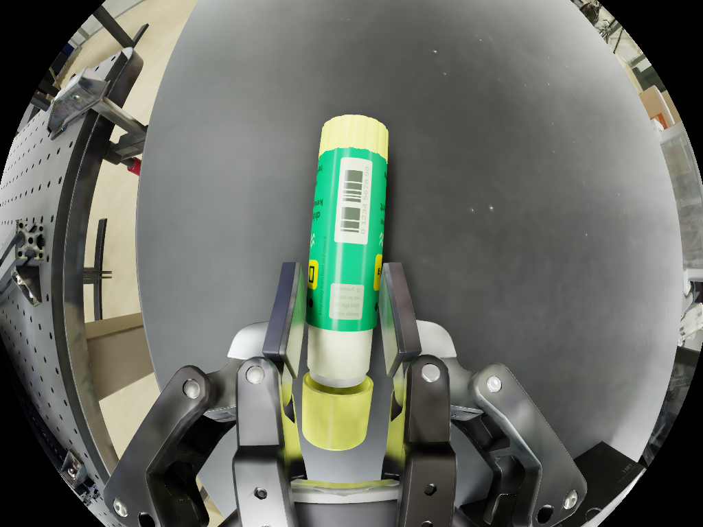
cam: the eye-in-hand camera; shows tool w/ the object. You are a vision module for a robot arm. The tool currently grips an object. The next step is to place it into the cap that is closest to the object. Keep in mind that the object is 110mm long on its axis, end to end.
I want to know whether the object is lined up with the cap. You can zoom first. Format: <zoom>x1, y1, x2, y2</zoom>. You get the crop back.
<zoom>190, 160, 460, 430</zoom>
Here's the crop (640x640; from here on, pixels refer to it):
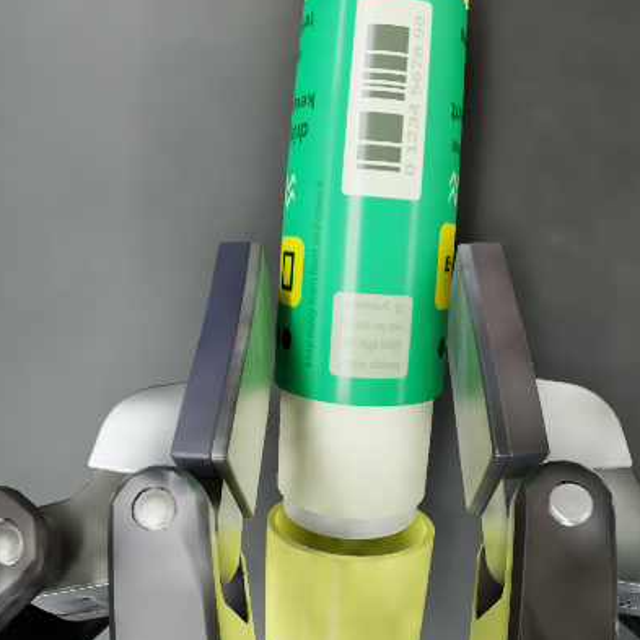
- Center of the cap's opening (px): [351, 521]
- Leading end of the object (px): [349, 510]
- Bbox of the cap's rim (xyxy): [275, 493, 425, 556]
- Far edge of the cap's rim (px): [353, 494]
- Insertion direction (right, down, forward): [-0.08, 1.00, -0.04]
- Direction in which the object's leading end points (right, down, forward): [-0.07, 1.00, 0.00]
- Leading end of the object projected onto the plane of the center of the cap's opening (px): [349, 516]
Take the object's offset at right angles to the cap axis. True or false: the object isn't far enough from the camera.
False
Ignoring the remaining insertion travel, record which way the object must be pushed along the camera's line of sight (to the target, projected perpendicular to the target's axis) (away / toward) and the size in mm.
Toward, 2.5 mm
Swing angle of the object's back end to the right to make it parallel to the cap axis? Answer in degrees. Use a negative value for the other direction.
+1
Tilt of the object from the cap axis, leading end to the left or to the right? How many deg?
Right, 1°
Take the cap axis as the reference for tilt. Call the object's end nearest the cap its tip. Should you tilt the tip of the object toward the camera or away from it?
toward
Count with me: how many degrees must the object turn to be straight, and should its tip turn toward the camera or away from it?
2 degrees, toward the camera.
